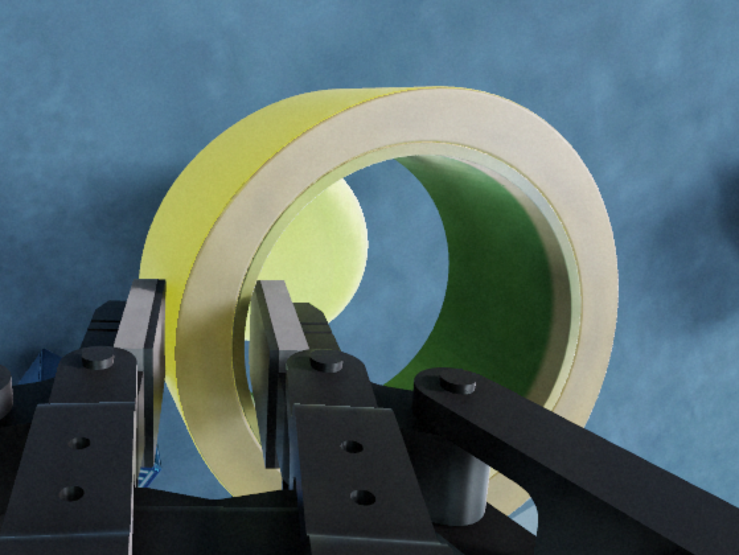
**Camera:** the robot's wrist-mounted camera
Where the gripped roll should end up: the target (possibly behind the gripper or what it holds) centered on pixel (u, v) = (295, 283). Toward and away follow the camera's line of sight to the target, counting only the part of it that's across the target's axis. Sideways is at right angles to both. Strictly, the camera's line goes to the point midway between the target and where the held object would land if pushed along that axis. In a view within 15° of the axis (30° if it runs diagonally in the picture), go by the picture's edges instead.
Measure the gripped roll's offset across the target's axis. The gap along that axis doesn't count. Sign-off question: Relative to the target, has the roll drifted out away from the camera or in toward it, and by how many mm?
In toward the camera, 2 mm

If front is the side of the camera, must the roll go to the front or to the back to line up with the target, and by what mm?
To the back, 2 mm.

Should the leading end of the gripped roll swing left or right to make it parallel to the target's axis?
right

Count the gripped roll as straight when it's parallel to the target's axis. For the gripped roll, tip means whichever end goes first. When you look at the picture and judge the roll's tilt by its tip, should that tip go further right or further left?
The tip should go further right.

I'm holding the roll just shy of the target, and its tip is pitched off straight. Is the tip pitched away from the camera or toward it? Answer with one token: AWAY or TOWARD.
AWAY

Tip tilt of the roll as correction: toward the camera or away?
As correction, the tip should be tilted 6° toward the camera.
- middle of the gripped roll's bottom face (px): (325, 275)
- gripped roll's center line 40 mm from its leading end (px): (395, 318)
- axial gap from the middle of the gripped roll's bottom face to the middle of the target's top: 10 mm
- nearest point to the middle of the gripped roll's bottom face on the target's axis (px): (306, 297)
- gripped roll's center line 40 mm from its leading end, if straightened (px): (385, 348)
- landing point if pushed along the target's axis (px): (314, 262)
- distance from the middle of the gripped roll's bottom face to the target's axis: 8 mm
